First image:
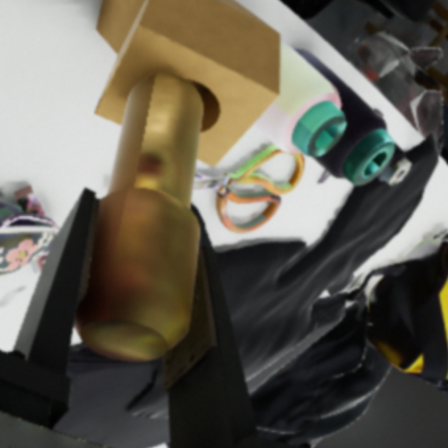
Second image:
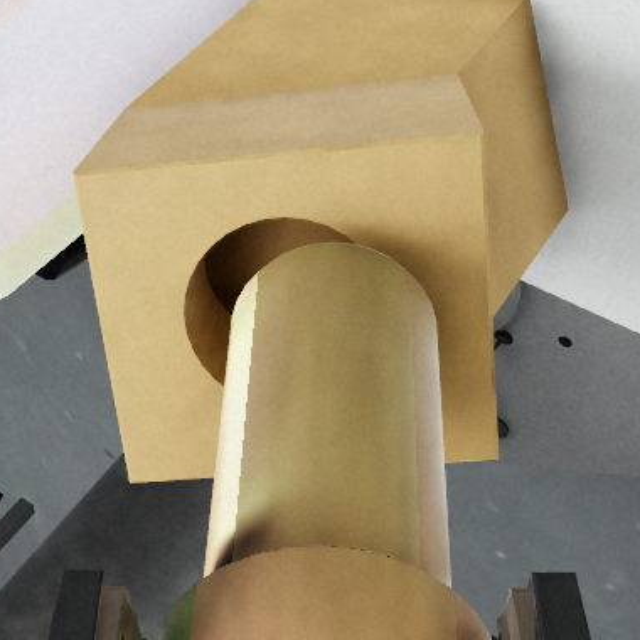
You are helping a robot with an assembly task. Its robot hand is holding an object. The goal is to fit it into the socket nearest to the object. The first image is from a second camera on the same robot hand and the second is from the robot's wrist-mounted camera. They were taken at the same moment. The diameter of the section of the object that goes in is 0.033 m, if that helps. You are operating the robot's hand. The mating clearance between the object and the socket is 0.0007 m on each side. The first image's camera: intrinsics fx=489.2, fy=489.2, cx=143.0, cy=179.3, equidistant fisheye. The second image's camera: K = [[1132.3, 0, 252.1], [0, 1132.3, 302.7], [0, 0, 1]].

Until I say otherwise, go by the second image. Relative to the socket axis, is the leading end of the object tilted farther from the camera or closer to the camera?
closer

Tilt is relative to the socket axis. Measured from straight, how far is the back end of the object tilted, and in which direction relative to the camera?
10°, away from the camera

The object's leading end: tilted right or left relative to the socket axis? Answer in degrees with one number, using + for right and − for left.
-1

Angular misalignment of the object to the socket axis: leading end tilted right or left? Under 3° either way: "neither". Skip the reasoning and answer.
neither
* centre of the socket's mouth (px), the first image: x=181, y=107
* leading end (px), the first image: x=165, y=103
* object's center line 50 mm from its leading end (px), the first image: x=152, y=182
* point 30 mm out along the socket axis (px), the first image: x=170, y=157
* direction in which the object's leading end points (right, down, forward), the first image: [0.13, -0.68, 0.72]
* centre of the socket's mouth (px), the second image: x=286, y=315
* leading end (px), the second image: x=333, y=325
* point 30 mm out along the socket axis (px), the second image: x=275, y=398
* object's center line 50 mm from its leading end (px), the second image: x=328, y=541
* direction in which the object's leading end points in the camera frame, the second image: [0.07, -0.53, 0.85]
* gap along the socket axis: 0.0033 m
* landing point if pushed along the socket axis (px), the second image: x=333, y=317
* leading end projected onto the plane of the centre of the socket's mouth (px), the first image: x=167, y=98

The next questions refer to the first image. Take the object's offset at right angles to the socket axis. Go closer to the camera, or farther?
Farther.

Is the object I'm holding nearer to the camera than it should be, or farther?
It's nearer than it should be.
